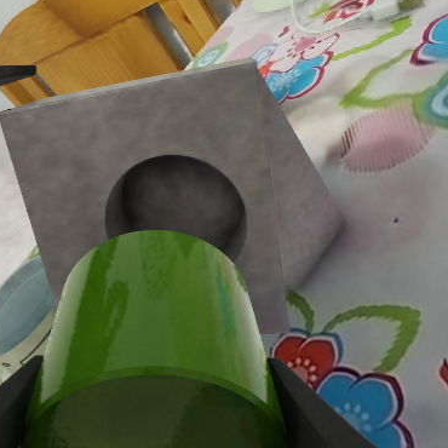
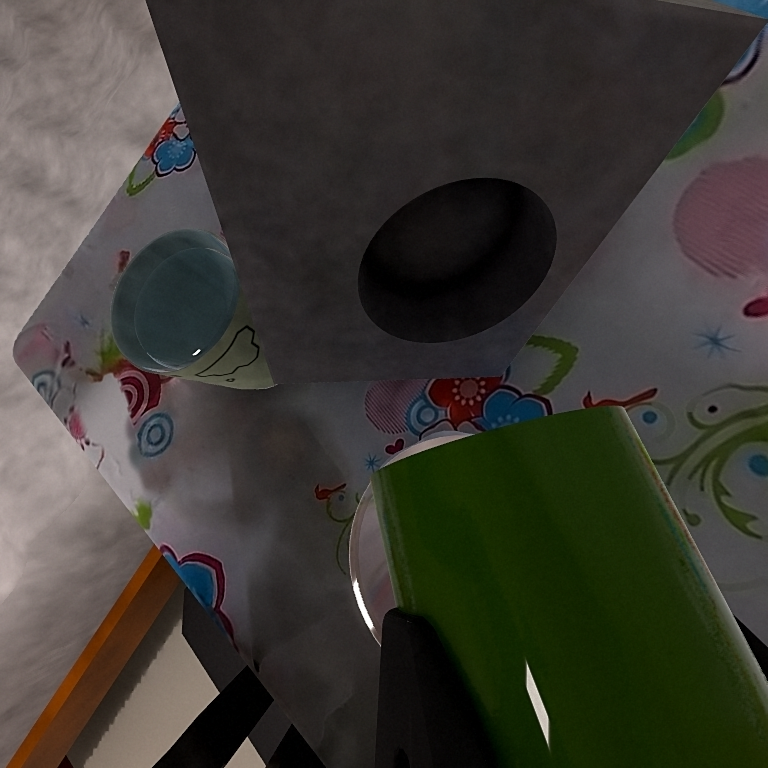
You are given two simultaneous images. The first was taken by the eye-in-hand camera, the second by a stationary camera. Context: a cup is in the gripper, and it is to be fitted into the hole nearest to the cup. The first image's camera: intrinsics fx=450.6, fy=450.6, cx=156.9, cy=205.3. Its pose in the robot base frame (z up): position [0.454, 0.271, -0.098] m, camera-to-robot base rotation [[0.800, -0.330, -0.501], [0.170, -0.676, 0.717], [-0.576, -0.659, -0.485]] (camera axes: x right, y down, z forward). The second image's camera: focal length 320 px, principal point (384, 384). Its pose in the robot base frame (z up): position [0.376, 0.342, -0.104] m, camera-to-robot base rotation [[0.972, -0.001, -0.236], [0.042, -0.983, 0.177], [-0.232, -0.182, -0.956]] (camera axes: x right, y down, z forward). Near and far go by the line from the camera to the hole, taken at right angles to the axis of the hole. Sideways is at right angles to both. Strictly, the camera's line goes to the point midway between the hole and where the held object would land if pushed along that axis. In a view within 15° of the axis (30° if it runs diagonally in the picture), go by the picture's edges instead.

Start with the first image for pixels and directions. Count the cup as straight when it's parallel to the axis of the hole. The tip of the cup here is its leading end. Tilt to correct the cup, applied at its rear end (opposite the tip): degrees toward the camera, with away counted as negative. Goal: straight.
4°

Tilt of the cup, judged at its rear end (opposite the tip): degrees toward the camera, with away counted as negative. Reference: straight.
-4°

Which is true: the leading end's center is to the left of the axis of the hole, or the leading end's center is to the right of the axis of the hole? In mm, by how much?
Right, 2.3 mm

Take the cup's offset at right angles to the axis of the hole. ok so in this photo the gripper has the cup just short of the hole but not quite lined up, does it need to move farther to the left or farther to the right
farther to the left

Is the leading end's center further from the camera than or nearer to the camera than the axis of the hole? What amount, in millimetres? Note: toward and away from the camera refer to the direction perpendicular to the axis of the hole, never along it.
Further, 7.0 mm

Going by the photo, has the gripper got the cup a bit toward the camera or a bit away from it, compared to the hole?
A bit away from the camera, 7.0 mm.

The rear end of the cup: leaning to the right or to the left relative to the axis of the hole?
Right

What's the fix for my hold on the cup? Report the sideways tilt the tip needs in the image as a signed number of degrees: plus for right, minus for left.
10°
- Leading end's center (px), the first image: (155, 311)
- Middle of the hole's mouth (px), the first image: (174, 225)
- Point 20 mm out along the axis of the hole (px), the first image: (166, 248)
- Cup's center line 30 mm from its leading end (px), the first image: (154, 401)
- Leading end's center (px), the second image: (486, 451)
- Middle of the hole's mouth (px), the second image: (454, 281)
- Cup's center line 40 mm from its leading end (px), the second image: (566, 681)
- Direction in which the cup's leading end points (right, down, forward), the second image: [-0.22, -0.90, 0.37]
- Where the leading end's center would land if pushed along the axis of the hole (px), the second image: (443, 301)
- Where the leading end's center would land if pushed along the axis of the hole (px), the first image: (175, 243)
